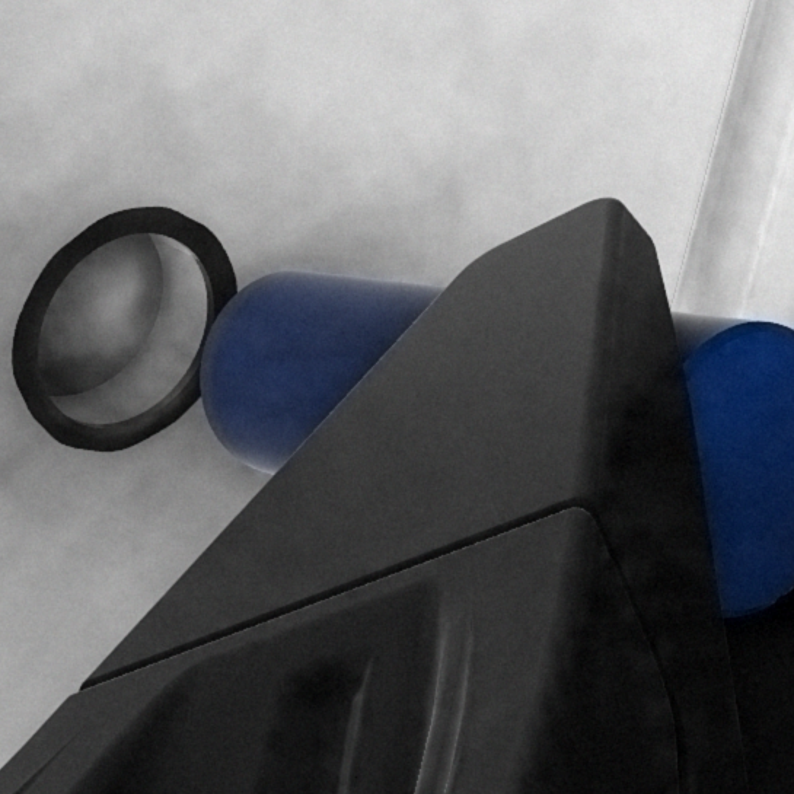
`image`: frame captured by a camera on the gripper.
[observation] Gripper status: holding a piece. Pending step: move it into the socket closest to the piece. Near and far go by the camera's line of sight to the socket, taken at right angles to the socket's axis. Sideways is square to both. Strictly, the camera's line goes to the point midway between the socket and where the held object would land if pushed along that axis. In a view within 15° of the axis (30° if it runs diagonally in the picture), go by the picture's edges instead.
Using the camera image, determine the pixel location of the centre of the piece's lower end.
[288, 372]
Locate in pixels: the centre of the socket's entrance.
[130, 332]
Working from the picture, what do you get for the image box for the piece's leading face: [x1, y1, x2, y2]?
[197, 270, 373, 473]
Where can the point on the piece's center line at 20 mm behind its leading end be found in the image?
[437, 403]
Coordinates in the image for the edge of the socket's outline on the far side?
[197, 369]
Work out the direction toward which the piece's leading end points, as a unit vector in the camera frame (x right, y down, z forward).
[-0.59, -0.10, 0.80]
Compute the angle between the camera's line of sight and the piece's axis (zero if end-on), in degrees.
31
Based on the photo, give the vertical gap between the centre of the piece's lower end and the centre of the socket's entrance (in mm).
14.5
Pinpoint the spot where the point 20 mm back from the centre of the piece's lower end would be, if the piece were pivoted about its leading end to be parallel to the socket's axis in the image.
[466, 470]
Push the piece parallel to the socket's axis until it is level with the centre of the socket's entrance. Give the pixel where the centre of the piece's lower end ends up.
[181, 312]
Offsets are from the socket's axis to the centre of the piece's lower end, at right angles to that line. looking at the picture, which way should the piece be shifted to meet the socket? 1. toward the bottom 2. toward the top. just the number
1
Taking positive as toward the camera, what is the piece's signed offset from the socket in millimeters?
-3.7 mm
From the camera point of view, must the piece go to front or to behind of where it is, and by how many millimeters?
To front, 3.7 mm
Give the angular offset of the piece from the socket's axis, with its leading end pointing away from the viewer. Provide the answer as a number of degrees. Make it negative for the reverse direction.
16
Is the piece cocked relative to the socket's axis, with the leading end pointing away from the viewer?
yes
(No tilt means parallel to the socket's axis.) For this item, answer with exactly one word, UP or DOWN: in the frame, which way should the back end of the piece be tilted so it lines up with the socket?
DOWN
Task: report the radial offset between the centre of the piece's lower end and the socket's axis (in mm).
5.2
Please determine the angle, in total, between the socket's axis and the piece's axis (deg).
18
